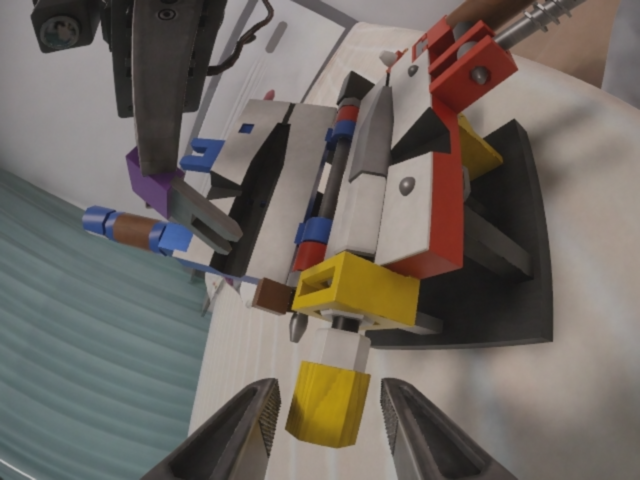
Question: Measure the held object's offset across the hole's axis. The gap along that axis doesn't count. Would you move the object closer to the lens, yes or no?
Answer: Yes

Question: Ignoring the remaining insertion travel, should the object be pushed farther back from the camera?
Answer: No.

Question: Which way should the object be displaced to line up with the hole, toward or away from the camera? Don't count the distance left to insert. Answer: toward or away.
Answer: toward

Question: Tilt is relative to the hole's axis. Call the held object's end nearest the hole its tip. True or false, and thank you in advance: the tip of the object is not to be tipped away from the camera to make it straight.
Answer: False

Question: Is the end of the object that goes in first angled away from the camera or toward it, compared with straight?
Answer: toward

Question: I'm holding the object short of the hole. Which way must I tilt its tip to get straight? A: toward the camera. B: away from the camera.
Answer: B

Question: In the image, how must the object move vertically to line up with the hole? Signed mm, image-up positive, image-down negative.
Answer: -1.9 mm

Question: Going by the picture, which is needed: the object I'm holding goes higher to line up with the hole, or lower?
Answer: lower

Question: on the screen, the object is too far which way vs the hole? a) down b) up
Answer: b

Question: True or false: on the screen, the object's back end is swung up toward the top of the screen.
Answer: True

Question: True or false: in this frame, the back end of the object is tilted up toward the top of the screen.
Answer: True

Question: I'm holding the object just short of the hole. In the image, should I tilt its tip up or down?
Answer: Up
